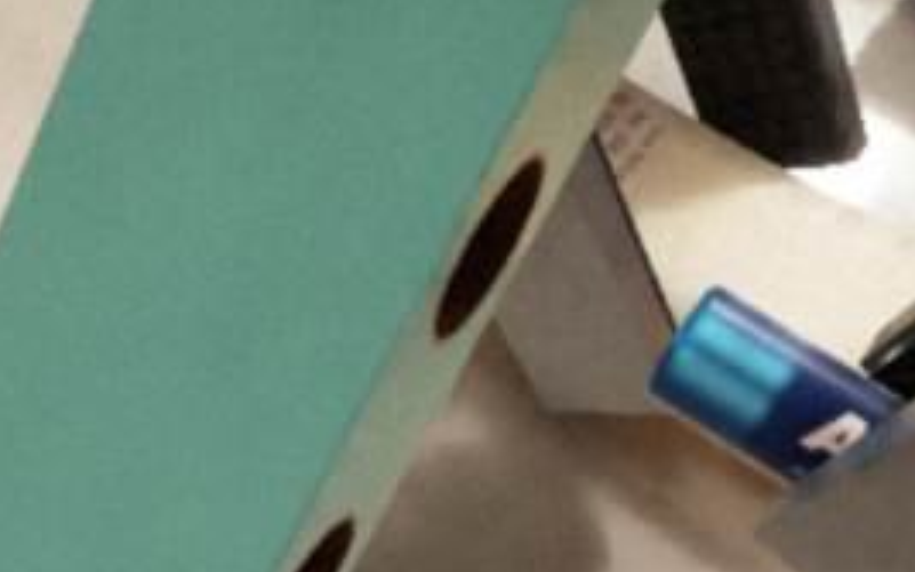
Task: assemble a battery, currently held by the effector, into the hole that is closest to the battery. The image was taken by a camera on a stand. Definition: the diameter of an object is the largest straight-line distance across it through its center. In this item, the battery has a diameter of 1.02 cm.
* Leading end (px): (676, 336)
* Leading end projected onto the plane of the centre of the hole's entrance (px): (512, 241)
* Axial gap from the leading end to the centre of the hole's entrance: 15.8 mm
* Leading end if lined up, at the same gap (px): (660, 350)
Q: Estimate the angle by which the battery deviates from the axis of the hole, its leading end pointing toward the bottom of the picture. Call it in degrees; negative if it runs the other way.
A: -2
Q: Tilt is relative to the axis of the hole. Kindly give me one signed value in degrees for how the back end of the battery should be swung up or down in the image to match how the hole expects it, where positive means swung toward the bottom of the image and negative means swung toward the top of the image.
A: -2°
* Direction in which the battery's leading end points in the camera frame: [-0.83, -0.55, 0.10]
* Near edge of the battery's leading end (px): (673, 334)
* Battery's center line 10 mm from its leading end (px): (781, 402)
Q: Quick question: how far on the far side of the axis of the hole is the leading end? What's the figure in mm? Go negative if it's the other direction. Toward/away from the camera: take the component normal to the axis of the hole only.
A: +6.0
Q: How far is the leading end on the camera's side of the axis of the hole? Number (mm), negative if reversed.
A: -6.0
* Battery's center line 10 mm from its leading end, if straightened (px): (783, 399)
